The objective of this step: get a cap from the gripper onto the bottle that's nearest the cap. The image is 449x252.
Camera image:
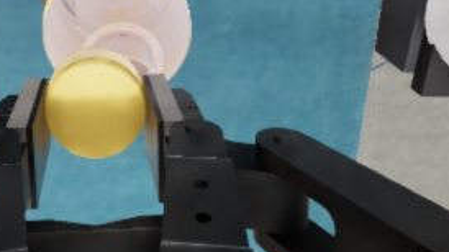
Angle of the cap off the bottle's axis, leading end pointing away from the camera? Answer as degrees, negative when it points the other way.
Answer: 16
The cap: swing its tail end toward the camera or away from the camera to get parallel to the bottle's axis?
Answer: Away
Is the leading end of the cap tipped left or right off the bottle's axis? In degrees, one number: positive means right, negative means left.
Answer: -1
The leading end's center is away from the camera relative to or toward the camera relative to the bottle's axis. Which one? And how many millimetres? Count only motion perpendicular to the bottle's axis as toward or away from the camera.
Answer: Toward, 2.8 mm
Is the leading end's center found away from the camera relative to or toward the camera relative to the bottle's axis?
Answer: Toward
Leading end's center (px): (95, 92)
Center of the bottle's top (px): (124, 88)
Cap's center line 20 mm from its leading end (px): (95, 109)
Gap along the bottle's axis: 7.3 mm
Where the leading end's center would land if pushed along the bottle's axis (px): (95, 82)
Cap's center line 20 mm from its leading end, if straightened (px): (95, 127)
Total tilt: 16°
